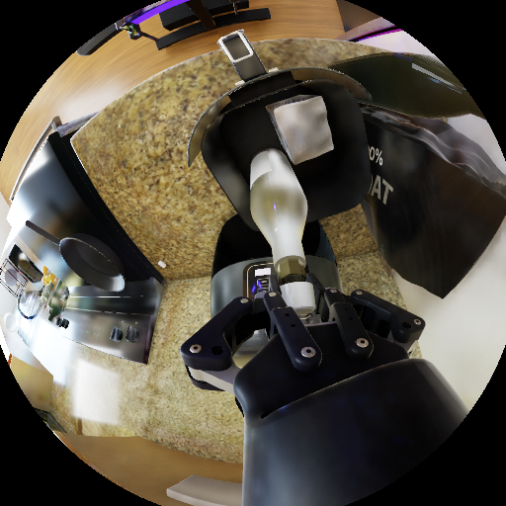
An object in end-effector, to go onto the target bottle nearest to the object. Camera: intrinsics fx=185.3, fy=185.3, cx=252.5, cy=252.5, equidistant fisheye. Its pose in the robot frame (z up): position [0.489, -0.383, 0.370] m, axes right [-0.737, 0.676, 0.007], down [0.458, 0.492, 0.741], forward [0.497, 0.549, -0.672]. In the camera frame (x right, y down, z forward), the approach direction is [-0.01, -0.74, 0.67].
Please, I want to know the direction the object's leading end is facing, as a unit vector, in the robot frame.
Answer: [-0.12, -0.16, -0.98]

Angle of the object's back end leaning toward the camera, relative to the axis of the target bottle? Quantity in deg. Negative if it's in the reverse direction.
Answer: -11

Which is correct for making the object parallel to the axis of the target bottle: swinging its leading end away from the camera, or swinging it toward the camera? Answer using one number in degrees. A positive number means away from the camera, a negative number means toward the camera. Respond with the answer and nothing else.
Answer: 11

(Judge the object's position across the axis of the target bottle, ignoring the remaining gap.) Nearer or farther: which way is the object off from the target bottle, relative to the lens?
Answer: Nearer

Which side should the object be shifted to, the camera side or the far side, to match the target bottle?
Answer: The far side, 7.3 mm.

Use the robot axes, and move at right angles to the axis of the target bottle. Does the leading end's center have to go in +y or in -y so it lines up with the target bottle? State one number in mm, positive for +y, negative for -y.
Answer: 6.2

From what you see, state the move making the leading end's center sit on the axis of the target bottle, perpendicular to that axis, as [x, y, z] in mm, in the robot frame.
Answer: [3.8, 6.2, 0.0]

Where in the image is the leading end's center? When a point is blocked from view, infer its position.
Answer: [294, 288]

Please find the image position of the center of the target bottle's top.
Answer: [292, 281]

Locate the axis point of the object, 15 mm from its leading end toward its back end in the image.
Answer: [296, 306]

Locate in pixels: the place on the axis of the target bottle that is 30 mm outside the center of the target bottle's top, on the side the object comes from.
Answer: [297, 311]

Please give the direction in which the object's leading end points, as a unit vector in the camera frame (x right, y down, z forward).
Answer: [-0.03, -0.86, 0.51]

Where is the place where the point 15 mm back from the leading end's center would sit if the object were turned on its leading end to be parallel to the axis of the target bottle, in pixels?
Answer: [297, 305]

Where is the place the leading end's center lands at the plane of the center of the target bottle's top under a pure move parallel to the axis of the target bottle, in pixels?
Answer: [292, 276]

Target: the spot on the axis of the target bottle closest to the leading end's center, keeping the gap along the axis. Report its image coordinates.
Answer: [294, 293]

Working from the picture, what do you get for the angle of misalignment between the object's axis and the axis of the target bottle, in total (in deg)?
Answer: 11 degrees
